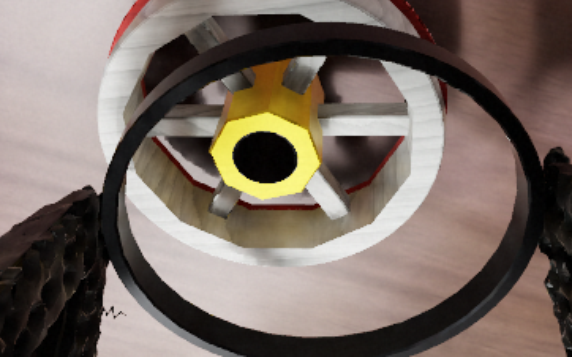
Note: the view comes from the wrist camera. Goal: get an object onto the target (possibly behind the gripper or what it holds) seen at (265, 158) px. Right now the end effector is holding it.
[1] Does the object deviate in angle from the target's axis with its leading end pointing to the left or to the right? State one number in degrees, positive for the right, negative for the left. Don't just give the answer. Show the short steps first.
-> Leading end at (320, 209)
10 mm back along its center line: (324, 255)
If it were straight, that would be at (319, 254)
The difference has a component of 5.3 px to the right
At about 6.38 px/mm, that's 5.3 / 6.38 = 0.8 mm
Its rear end leans asin(0.8 / 10) = 5° that way, so its leading end points to the left
Answer: -5
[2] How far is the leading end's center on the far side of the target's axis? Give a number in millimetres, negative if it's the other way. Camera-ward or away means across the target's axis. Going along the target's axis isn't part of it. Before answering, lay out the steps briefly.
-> Leading end at (320, 209), target at (265, 158)
Gap along the axis ≈ 6.6 mm
Pushed straight on, it lands at (321, 183)
Its miss has a component of 18.8 px further from the camera
Scale that way ≈ 4.34 px/mm
Offset = 18.8 / 4.34 = 4.3 mm
Answer: 4.3
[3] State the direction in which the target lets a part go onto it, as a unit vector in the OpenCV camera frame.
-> [0.07, -0.45, 0.89]
